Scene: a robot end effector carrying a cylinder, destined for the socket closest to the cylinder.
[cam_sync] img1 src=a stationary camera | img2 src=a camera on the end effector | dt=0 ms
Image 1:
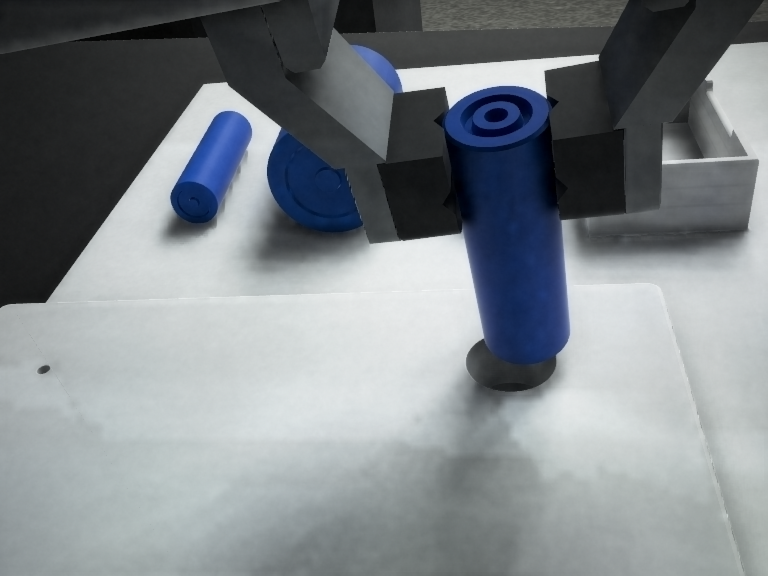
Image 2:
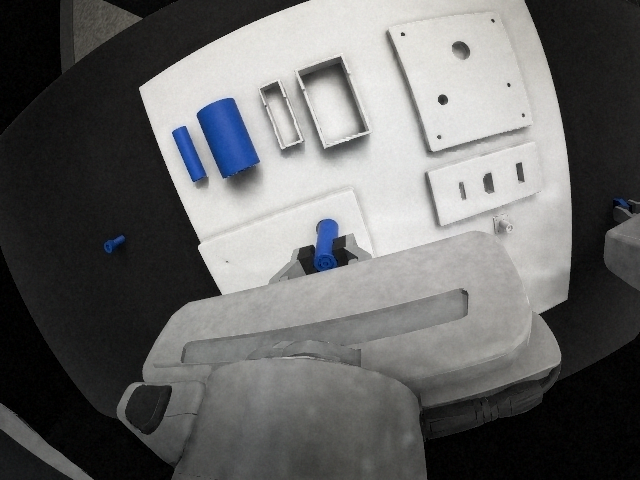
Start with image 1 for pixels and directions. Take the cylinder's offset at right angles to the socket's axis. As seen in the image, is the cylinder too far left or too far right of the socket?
Too far right
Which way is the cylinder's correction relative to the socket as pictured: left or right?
Left
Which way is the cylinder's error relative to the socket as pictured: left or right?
Right
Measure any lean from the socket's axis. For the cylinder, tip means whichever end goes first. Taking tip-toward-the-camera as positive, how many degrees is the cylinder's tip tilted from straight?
-10.3 degrees
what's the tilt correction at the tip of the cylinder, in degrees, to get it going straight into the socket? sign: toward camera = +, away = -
+10.3°
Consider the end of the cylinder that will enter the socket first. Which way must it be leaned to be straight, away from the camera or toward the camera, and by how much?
Toward the camera, 10.3°
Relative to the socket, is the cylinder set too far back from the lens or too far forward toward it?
Too far back from the lens, 2 mm.
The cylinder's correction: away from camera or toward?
Toward the camera.
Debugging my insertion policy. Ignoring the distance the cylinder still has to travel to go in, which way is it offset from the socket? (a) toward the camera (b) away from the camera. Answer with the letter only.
b
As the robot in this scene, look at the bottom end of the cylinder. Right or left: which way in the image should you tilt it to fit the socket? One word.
left
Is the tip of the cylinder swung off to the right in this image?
Yes.
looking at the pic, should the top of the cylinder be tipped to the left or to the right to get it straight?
right
